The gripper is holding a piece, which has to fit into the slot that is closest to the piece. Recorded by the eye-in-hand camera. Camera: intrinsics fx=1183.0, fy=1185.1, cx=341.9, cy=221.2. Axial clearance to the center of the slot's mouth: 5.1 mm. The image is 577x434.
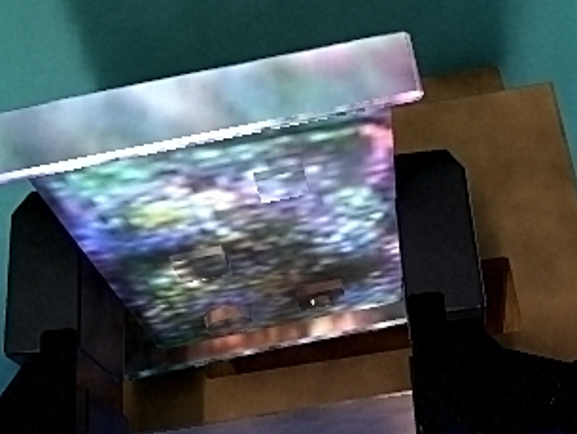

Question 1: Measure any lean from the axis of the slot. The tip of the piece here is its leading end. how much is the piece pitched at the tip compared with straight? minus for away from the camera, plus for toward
-4°
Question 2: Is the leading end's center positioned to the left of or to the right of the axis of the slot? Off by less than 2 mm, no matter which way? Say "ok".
Left
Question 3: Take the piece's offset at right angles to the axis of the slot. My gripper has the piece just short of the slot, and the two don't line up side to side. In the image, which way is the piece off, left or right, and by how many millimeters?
Left, 10.6 mm
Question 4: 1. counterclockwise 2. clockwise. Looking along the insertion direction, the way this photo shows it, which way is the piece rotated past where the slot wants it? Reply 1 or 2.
1
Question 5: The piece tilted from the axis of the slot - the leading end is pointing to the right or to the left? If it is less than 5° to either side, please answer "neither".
neither
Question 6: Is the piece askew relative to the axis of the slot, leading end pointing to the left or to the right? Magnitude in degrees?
0°
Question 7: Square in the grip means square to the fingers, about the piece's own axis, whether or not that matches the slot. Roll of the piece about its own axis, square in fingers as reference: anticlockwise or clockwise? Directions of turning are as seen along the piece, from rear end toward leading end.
Anticlockwise
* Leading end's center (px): [279, 312]
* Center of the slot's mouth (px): [358, 316]
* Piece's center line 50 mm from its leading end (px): [222, 164]
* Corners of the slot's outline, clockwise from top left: [199, 304], [508, 255], [524, 330], [205, 379]
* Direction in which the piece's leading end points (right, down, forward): [0.07, 0.37, 0.93]
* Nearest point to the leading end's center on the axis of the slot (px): [355, 303]
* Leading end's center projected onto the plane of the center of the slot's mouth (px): [284, 325]
